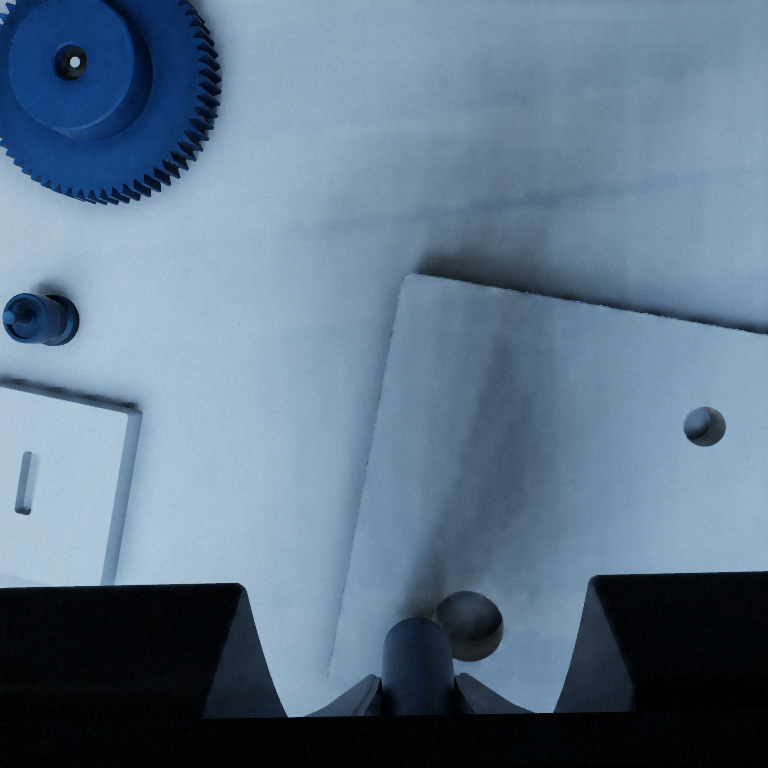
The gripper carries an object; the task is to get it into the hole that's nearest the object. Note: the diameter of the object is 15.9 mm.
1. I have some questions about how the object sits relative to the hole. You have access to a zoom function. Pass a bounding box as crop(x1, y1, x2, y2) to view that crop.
crop(310, 500, 550, 740)
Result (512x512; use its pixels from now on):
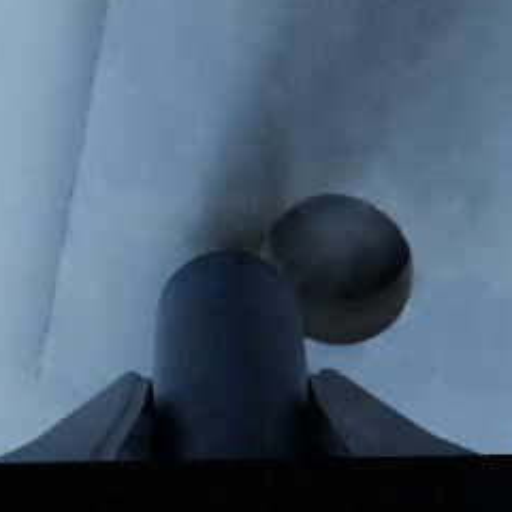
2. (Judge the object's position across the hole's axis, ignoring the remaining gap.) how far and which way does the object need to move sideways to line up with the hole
10.5 mm right
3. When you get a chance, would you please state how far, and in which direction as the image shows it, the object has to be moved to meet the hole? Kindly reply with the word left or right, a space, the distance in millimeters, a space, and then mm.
right 10.5 mm
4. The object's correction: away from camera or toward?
Toward the camera.
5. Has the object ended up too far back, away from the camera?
Yes
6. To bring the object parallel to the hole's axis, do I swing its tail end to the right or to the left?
Left
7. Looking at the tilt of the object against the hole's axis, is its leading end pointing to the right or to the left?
Left
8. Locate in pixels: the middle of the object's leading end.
(227, 320)
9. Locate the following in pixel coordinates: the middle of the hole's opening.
(336, 269)
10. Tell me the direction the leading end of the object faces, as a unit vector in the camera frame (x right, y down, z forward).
[0.03, -0.05, 1.00]
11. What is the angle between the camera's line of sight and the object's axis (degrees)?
22 deg
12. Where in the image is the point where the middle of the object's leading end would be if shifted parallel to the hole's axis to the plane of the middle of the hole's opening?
(235, 294)
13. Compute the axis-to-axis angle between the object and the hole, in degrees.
7 deg
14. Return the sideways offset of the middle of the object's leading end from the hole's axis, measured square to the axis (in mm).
11.9 mm
